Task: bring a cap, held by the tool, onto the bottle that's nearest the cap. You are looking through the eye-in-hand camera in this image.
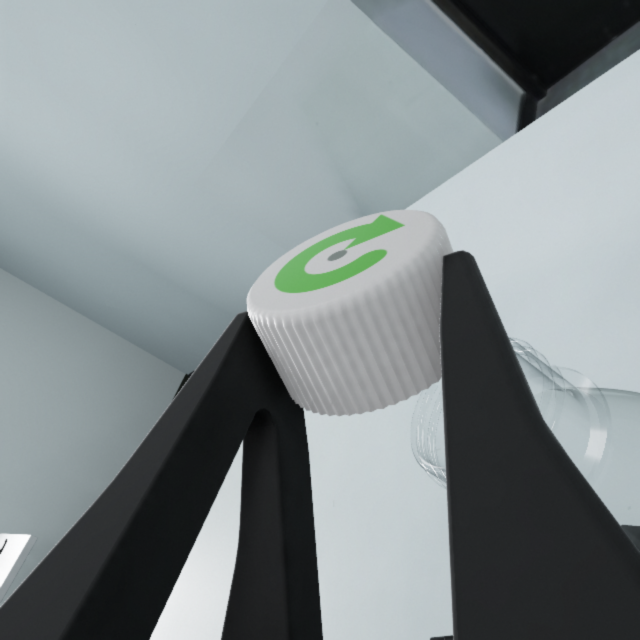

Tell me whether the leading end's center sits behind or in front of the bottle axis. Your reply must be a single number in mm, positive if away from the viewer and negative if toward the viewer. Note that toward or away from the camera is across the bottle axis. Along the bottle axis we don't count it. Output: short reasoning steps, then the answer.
Leading end at [378, 348], bottle at [463, 401]
Gap along the axis ≈ 20.6 mm
Pushed straight on, it lands at [469, 410]
Its miss has a component of 10.6 px toward the viewer
Scale that way ≈ 3.55 px/mm
Offset = 10.6 / 3.55 = 3.0 mm
So: -3.0
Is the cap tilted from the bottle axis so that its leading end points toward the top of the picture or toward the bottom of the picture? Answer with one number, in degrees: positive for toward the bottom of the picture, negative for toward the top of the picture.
28
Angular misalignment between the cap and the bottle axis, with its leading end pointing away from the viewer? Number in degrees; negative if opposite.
8
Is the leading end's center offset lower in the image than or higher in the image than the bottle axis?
lower
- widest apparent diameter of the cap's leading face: 202 px
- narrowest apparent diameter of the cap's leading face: 100 px
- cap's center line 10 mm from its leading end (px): [355, 295]
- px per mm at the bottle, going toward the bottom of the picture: 5.7
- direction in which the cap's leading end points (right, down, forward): [0.40, 0.82, 0.41]
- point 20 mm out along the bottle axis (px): [377, 342]
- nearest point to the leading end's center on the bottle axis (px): [374, 340]
